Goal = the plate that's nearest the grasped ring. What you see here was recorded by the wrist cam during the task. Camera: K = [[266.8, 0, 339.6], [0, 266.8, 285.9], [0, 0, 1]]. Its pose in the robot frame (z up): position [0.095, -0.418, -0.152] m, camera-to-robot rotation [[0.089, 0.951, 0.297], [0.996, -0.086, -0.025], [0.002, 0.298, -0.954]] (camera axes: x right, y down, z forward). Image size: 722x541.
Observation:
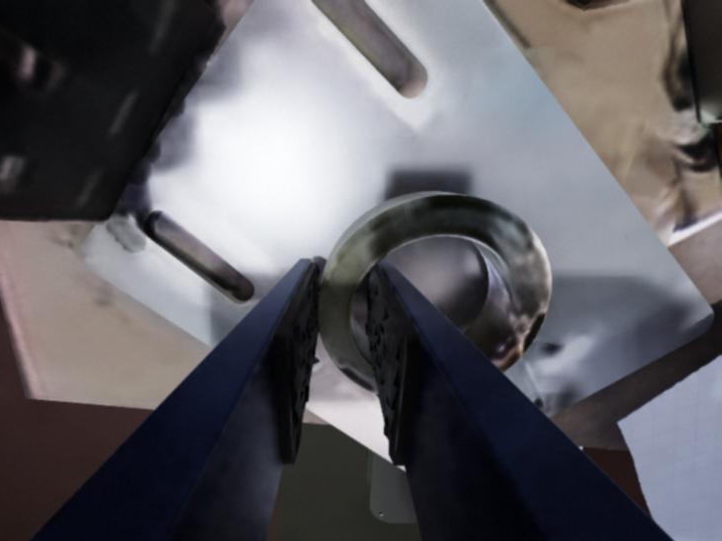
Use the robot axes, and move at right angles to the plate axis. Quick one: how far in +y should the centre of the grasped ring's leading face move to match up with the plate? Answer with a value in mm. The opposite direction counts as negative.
-4
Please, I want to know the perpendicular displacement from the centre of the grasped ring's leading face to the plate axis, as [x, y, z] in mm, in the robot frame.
[-1.9, -3.6, 0.0]
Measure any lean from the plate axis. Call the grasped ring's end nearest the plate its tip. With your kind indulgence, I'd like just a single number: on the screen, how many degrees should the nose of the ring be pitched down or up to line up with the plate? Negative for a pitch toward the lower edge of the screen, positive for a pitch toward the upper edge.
-6°
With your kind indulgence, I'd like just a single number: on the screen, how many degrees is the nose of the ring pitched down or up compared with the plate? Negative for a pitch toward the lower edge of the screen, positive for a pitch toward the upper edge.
+6°
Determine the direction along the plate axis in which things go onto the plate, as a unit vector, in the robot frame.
[0.00, 0.00, -1.00]
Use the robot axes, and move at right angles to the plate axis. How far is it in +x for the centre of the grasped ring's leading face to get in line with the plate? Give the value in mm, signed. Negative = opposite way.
-2
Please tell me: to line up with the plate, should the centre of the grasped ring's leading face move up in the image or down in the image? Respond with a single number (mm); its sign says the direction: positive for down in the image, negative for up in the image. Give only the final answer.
-2
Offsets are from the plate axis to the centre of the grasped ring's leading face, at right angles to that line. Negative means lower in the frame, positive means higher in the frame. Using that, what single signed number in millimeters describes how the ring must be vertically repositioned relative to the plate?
+2 mm
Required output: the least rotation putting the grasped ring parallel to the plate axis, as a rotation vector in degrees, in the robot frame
[-1, -6, 0]
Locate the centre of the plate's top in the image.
[401, 282]
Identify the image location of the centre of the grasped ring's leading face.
[418, 295]
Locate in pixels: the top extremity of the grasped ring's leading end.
[432, 190]
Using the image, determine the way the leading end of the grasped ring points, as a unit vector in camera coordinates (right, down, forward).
[0.00, -0.39, 0.92]
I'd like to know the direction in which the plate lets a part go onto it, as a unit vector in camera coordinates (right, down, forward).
[0.00, -0.30, 0.95]
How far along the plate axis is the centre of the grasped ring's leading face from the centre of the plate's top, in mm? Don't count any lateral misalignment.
10 mm
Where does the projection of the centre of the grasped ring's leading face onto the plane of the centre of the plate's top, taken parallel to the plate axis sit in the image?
[411, 286]
